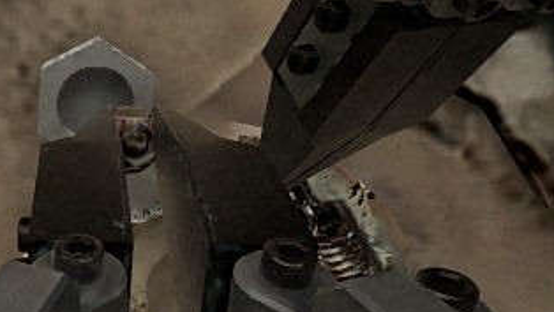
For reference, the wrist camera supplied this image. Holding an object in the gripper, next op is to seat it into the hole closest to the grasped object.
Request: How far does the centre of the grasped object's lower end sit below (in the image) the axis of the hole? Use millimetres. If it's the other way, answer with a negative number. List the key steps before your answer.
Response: Leading end at (126, 140), hole at (95, 105)
Gap along the axis ≈ 19.2 mm
Pushed straight in, it lands at (120, 125)
Its miss has a component of 19.4 px down in the image
Scale that way ≈ 4.13 px/mm
Offset = 19.4 / 4.13 = 4.7 mm
So: +4.7
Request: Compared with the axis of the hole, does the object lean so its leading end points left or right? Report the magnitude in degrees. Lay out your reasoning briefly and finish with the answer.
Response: Leading end at (126, 140)
10 mm back along its center line: (134, 144)
If it were straight, that would be at (130, 150)
The difference has a component of 3.9 px right
At about 5.12 px/mm, that's 3.9 / 5.12 = 0.8 mm
Its tail end leans asin(0.8 / 10) = 5° that way, so its leading end points left
So: 5° left
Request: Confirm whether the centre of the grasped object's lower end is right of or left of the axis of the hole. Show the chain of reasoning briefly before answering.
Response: Leading end at (126, 140), hole at (95, 105)
Gap along the axis ≈ 19.2 mm
Pushed straight in, it lands at (120, 125)
Its miss has a component of 25.6 px right
Scale that way ≈ 4.19 px/mm
Offset = 25.6 / 4.19 = 6.1 mm
So: Right
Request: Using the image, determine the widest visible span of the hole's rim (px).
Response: 79
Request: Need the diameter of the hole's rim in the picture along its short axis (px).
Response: 77
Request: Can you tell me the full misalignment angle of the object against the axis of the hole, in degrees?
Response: 8
